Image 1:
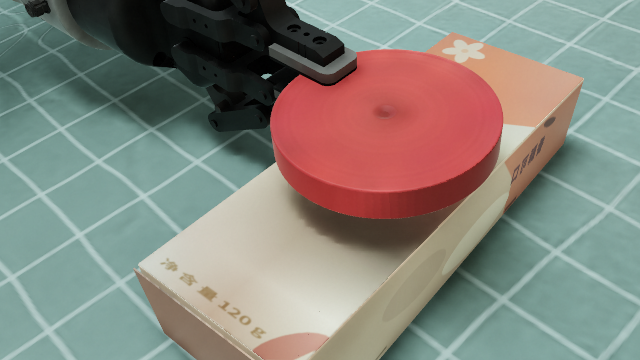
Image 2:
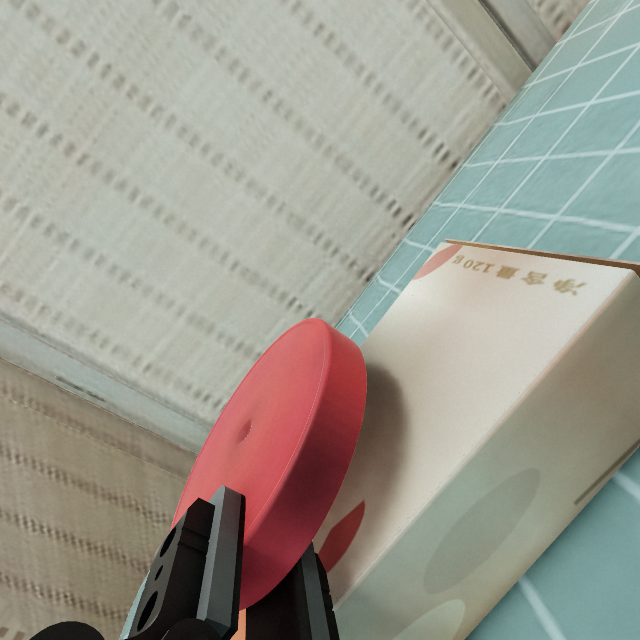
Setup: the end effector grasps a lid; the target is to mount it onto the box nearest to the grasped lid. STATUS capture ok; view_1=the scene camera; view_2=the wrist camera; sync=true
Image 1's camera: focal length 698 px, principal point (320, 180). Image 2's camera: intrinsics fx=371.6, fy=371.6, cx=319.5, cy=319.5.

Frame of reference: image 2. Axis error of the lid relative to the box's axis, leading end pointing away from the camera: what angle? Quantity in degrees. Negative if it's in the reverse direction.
-1
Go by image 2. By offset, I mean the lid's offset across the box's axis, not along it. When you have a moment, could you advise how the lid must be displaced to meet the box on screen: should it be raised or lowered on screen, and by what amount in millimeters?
Lowered, 5.4 mm
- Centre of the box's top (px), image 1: (387, 163)
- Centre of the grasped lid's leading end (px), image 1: (385, 139)
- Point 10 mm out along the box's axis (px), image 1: (387, 146)
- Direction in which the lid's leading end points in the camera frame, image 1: [0.07, 0.73, 0.68]
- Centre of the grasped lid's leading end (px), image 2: (278, 449)
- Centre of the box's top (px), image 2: (312, 485)
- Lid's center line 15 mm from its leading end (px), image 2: (243, 431)
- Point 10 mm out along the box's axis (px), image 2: (291, 474)
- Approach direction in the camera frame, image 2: [0.77, 0.54, 0.33]
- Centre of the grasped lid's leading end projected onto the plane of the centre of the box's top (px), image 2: (318, 471)
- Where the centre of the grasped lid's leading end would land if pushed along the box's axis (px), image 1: (386, 171)
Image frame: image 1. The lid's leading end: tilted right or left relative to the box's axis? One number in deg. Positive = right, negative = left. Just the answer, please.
-1
